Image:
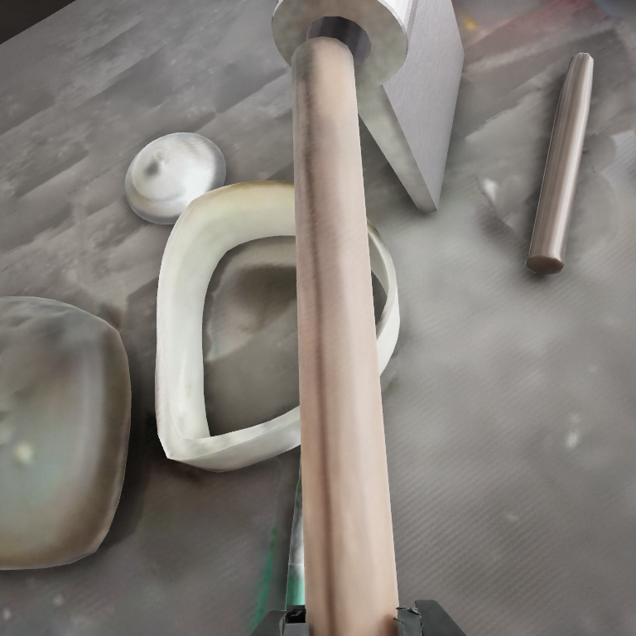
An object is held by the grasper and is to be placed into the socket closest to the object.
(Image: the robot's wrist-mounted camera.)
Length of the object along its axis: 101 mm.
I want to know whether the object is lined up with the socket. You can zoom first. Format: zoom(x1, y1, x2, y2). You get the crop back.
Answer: zoom(110, 0, 450, 340)
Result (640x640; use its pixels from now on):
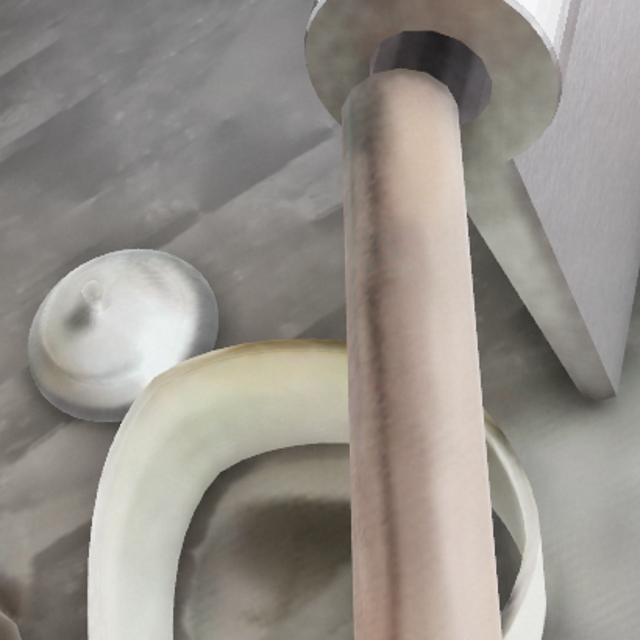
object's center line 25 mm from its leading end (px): (411, 332)
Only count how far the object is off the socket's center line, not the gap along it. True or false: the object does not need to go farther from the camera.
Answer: True
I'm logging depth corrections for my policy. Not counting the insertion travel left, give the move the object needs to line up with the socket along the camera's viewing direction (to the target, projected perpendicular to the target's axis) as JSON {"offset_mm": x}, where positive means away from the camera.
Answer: {"offset_mm": -1}
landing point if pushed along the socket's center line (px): (409, 80)
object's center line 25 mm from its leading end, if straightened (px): (339, 345)
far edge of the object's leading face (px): (390, 162)
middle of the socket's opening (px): (430, 81)
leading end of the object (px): (399, 117)
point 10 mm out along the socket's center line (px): (408, 166)
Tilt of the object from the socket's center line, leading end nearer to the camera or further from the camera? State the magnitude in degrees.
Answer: 9 degrees further
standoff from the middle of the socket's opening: 4 mm
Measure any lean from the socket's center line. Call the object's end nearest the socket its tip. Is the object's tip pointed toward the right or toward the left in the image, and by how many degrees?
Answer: Toward the left, 13°
